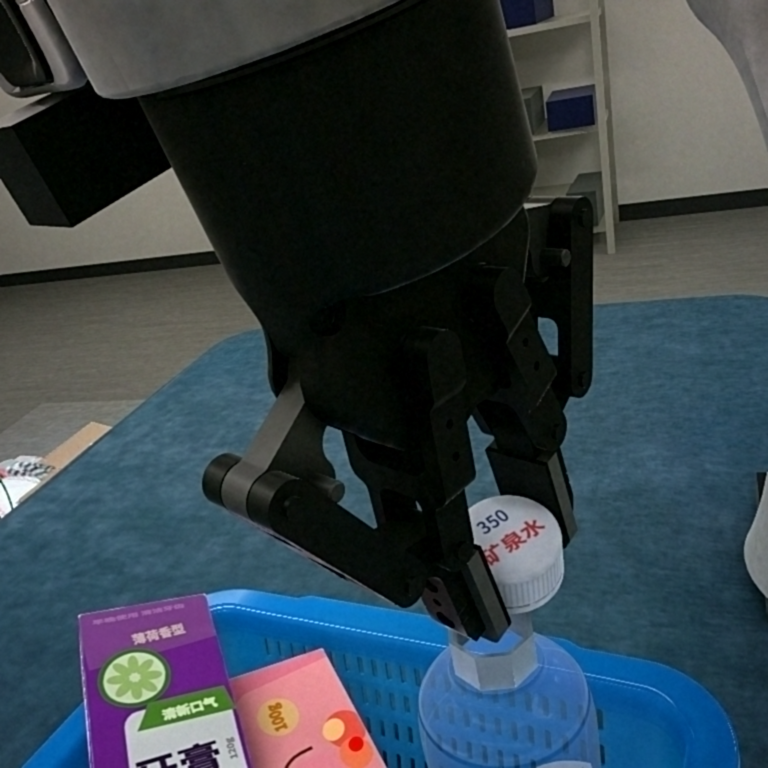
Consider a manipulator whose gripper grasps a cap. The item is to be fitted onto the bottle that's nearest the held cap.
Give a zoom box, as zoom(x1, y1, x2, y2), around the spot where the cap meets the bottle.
zoom(430, 490, 630, 690)
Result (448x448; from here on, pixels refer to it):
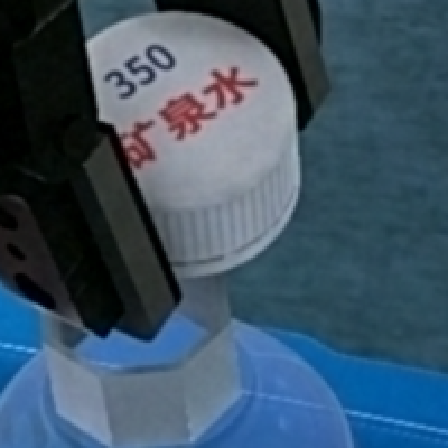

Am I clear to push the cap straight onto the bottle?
Not yet. Swing the cap's top 16.1° away from the viewer, pivoting on its leading end. Move the cap 9.1 mm to the left and 11.6 mm toward the viewer. Then push it straight on.
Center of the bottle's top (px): (133, 303)
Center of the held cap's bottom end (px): (179, 174)
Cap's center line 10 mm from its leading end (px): (174, 131)
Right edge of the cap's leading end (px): (297, 159)
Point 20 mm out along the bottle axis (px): (113, 189)
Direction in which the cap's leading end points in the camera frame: [0.17, 0.74, 0.65]
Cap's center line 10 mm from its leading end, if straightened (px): (170, 117)
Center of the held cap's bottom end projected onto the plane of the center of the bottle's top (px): (189, 237)
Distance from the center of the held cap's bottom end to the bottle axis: 14.8 mm
